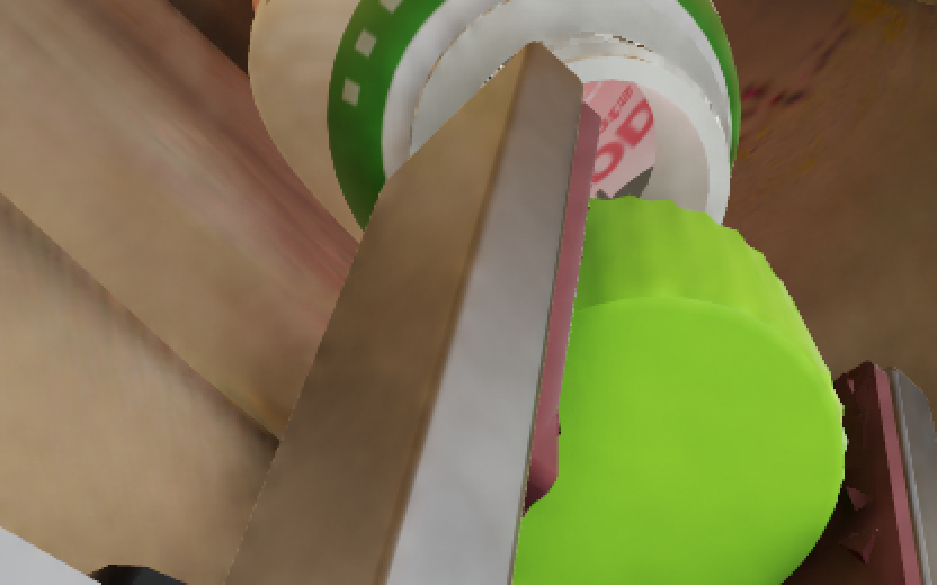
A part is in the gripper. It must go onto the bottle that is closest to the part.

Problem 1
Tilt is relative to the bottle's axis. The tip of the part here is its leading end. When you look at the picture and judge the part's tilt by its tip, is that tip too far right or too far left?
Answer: The tip is too far right.
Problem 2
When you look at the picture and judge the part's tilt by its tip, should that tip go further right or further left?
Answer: The tip should go further left.
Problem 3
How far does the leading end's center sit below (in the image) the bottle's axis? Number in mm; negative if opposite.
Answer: +9.9
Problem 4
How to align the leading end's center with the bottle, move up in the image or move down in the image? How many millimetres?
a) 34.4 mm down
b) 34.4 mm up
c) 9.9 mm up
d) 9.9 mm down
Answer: c
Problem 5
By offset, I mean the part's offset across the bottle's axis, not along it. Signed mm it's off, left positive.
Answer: 5.0 mm
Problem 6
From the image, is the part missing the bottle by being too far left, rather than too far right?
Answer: Yes
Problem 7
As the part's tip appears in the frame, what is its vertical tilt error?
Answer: Tip tilted up
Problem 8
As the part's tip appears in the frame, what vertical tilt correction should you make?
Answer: Tip tilted down
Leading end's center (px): x=612, y=377
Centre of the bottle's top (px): x=606, y=189
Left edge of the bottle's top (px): x=476, y=196
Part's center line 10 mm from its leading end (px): x=630, y=440
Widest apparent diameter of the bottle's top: 263 px
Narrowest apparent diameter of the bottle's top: 243 px
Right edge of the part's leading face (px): x=799, y=371
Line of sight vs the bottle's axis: 19 degrees
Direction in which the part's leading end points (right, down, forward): [-0.12, -0.51, 0.85]
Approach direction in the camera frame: [-0.22, -0.39, 0.89]
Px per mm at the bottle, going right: 10.2
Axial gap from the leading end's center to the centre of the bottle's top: 23.3 mm
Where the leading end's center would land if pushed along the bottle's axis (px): x=555, y=291
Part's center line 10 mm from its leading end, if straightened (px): x=643, y=425
